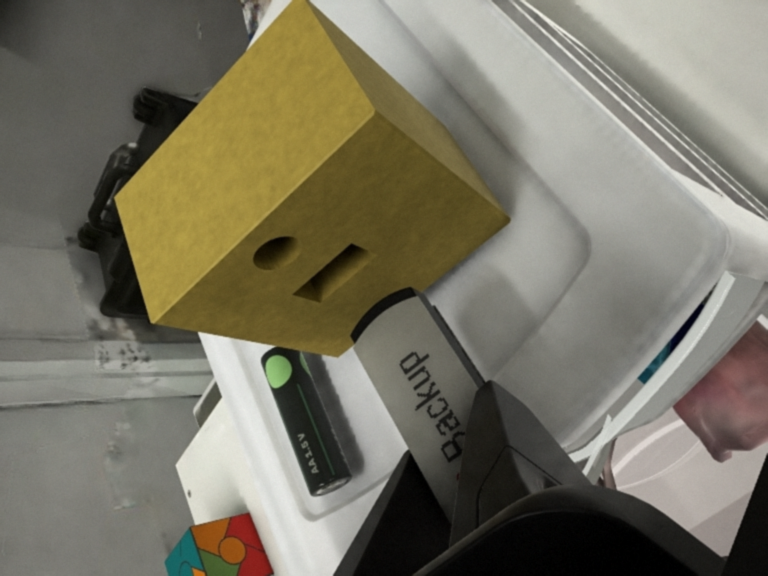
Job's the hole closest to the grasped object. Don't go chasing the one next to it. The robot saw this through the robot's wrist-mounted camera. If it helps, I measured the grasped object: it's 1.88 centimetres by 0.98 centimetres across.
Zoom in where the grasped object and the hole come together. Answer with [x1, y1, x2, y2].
[230, 150, 580, 500]
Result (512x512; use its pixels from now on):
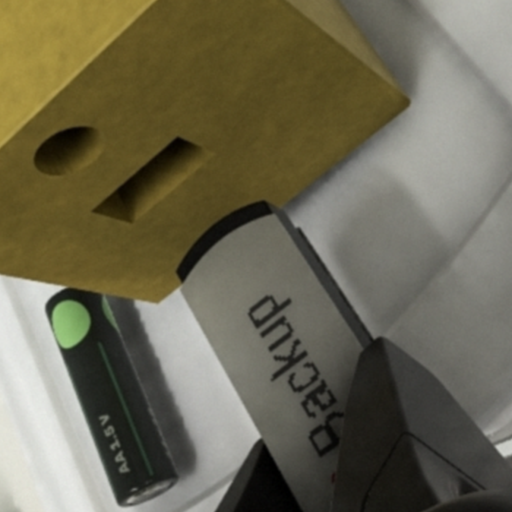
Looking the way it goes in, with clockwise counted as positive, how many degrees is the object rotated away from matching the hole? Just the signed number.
+5
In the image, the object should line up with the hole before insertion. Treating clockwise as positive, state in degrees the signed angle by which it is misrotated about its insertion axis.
+5°
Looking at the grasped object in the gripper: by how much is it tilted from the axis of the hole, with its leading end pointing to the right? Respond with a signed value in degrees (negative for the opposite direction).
-3
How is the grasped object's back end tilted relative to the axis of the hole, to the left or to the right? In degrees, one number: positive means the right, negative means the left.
3
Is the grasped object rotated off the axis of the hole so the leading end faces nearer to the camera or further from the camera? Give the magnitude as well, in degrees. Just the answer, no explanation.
0°
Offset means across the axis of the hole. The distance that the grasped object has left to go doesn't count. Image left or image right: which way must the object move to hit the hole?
Image left
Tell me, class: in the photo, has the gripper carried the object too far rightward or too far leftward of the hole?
It has carried it too far rightward.
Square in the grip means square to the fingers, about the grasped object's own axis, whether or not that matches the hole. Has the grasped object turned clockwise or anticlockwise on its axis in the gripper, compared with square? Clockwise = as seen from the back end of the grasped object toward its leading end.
clockwise
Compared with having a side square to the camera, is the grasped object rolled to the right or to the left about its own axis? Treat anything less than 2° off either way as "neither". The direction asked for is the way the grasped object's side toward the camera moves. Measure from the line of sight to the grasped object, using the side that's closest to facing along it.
left
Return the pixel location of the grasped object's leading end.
(224, 230)
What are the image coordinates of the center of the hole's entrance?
(153, 182)
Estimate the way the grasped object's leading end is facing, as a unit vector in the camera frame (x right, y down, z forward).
[-0.47, -0.75, 0.47]
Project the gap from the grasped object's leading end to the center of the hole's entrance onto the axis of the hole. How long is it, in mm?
13.7 mm
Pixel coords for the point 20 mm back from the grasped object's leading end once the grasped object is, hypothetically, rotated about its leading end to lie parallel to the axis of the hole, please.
(280, 338)
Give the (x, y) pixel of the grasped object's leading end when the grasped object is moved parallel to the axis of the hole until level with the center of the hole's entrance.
(189, 163)
